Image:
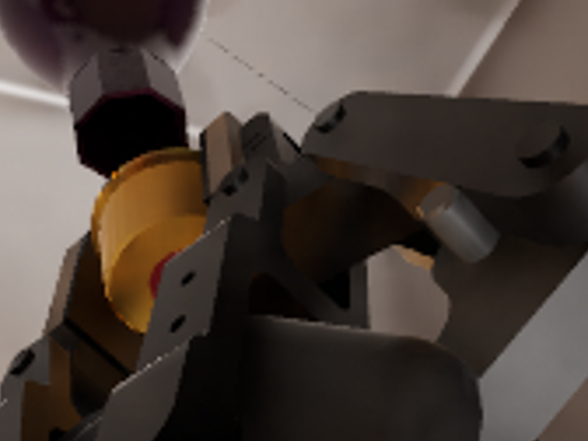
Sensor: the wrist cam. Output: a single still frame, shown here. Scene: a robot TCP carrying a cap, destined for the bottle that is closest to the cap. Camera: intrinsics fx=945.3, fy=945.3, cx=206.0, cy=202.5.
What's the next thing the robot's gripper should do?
Swing the cap's back end 9° further from the camera, pivoting on its leading end. Shift the cap 5 mm to the left and 3 mm nearer to the camera. Then guide it straight on.

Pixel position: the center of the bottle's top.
x=132, y=137

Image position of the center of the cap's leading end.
x=173, y=221

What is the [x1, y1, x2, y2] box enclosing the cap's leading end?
[90, 148, 255, 287]

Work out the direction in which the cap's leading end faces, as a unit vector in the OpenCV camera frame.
[-0.15, -0.52, 0.84]

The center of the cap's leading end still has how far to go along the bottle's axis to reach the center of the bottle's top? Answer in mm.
26 mm

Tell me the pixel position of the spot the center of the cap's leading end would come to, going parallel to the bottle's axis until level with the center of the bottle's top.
x=155, y=141

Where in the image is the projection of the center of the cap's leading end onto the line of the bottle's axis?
x=148, y=216
